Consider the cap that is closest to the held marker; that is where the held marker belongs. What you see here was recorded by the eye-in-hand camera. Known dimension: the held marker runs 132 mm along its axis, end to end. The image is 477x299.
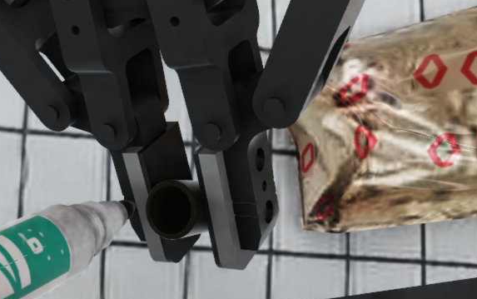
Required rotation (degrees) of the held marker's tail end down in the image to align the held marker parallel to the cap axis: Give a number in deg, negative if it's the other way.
-12
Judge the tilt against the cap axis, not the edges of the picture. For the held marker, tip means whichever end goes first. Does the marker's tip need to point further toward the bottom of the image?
Yes
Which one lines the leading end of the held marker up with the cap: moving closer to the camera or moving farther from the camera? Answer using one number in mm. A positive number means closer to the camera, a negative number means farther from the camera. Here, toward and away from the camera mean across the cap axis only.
-1
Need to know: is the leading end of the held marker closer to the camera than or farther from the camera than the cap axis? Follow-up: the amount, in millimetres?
Closer, 1 mm
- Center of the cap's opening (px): (169, 209)
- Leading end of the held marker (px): (133, 205)
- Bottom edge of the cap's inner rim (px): (172, 234)
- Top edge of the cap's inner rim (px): (167, 185)
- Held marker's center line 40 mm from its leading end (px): (29, 257)
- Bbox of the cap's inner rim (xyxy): [149, 185, 191, 234]
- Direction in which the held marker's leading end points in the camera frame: [0.49, -0.19, 0.85]
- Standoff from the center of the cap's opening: 19 mm
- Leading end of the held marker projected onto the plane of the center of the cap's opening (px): (173, 201)
